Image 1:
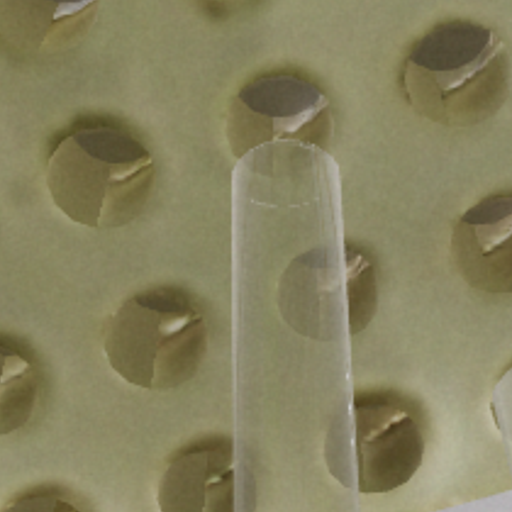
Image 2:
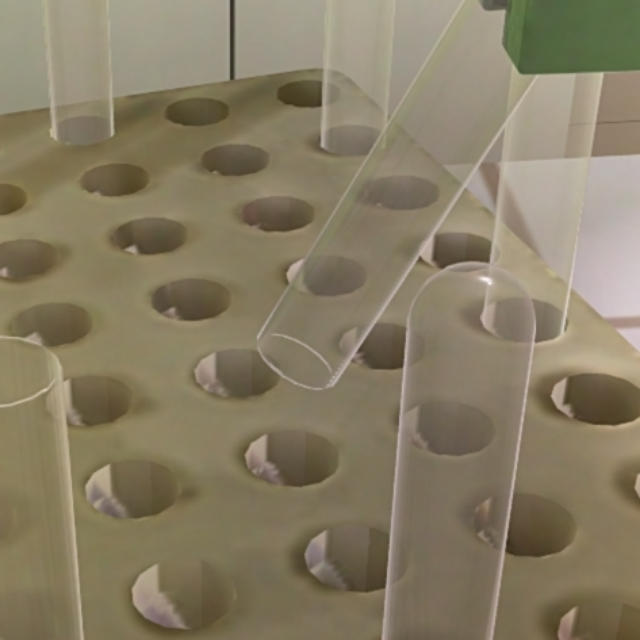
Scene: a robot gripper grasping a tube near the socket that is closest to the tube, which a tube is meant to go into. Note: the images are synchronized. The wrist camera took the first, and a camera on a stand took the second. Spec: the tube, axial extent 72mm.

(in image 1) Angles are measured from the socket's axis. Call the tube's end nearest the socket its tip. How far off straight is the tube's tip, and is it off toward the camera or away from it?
27°, toward the camera
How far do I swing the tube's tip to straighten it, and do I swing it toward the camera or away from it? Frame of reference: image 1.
27°, away from the camera
